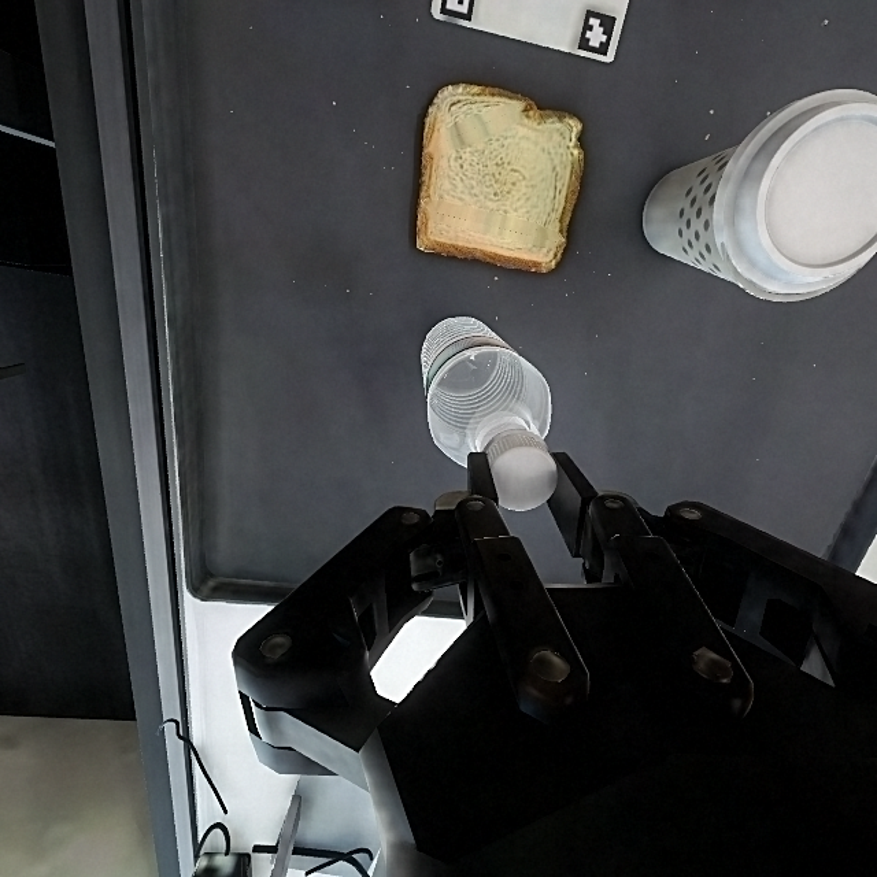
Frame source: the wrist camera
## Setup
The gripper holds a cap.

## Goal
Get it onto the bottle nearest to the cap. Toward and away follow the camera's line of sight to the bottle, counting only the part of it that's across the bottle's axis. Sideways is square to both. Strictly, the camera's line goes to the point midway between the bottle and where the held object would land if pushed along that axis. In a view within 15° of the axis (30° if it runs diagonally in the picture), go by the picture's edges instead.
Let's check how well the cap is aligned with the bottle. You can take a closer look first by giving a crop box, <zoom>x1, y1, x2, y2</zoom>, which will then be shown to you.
<zoom>450, 380, 590, 520</zoom>
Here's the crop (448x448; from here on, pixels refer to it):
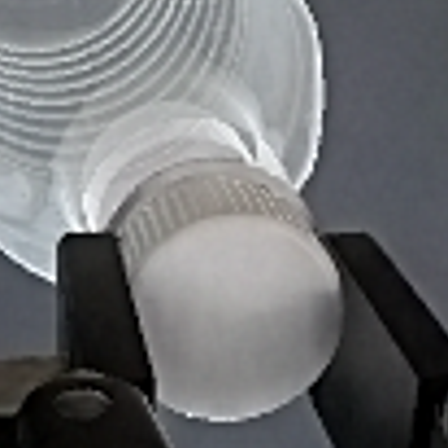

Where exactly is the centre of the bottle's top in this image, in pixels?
(184, 223)

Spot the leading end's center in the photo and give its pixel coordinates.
(205, 262)

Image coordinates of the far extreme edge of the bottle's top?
(220, 296)

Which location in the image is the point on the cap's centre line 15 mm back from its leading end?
(230, 318)

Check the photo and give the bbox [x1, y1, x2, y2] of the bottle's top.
[94, 137, 274, 305]

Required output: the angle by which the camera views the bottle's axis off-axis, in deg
26°

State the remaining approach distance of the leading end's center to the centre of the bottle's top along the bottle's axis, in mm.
2.8 mm

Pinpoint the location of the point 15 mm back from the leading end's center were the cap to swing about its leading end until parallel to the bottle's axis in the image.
(233, 319)

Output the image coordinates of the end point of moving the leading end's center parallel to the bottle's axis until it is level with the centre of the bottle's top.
(201, 253)

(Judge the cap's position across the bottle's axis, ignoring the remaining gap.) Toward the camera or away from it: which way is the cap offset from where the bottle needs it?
Away

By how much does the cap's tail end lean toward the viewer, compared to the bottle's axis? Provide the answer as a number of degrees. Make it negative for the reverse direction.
1
